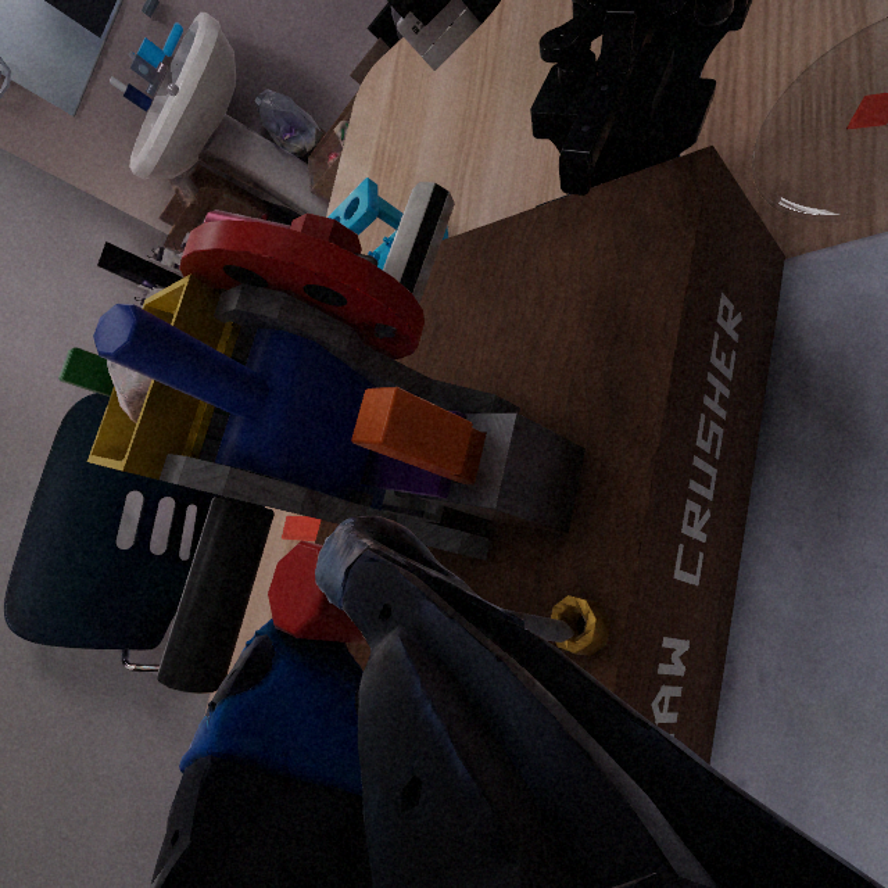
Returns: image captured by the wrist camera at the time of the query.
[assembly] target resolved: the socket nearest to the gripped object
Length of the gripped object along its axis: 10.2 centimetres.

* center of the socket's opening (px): (571, 623)
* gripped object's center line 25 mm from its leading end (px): (528, 625)
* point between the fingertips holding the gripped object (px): (329, 557)
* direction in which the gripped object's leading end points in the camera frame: [0.61, 0.31, 0.73]
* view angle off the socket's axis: 34°
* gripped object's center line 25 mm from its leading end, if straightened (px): (518, 625)
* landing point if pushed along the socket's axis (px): (576, 633)
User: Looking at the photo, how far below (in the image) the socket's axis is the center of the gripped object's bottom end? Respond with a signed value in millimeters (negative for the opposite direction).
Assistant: 2.6
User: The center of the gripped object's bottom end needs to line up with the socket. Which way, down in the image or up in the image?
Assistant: up
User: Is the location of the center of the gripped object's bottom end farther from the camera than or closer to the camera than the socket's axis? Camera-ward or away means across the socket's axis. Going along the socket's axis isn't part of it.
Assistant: closer
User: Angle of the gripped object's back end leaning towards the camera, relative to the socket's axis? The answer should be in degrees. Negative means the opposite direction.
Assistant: 7
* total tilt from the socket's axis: 7°
